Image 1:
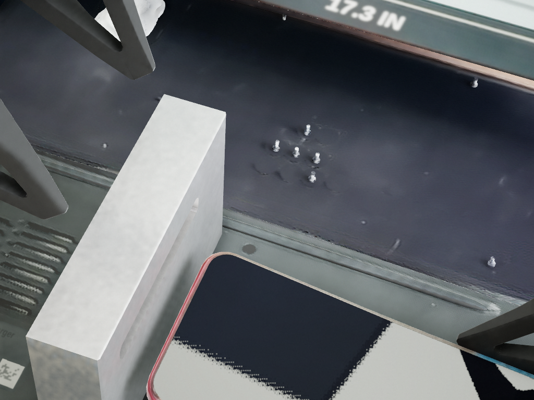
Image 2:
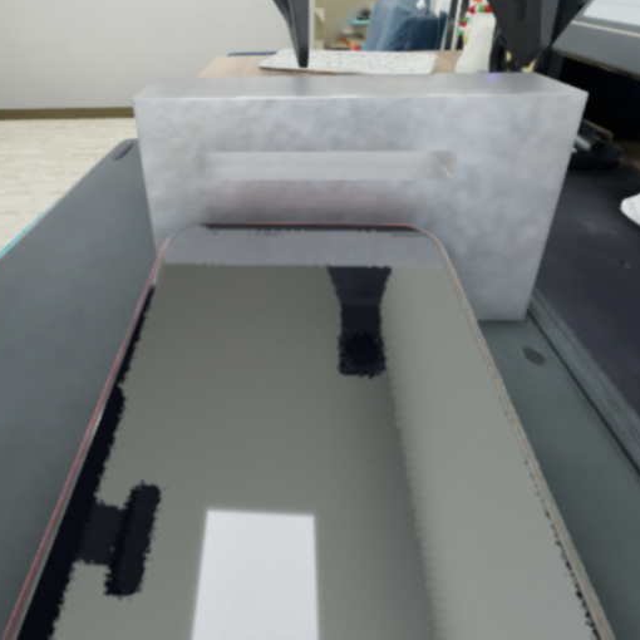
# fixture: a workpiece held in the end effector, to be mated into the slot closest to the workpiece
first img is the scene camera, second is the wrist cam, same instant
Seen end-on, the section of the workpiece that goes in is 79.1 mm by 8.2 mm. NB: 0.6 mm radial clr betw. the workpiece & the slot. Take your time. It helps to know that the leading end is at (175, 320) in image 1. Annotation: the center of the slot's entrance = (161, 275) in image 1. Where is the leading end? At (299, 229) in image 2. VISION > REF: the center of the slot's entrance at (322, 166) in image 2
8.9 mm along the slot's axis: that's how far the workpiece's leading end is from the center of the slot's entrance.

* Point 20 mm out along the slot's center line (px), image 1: (208, 290)
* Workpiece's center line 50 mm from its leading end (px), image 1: (292, 366)
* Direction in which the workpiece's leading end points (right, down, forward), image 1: [-0.93, -0.36, 0.07]
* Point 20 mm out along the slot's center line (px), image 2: (328, 197)
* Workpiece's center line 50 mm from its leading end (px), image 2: (307, 395)
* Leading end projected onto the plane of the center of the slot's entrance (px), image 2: (299, 214)
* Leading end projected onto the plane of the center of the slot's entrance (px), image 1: (155, 313)

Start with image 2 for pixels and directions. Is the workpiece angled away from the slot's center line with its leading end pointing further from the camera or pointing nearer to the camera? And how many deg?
Nearer, 7.6°

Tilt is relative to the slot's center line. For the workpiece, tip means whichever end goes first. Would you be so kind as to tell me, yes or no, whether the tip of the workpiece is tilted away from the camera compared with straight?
No

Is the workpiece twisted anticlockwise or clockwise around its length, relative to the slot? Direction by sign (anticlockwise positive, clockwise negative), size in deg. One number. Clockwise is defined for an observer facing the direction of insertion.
-0.2

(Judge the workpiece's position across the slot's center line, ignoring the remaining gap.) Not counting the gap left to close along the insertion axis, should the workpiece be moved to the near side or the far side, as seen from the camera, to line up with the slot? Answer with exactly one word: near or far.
near
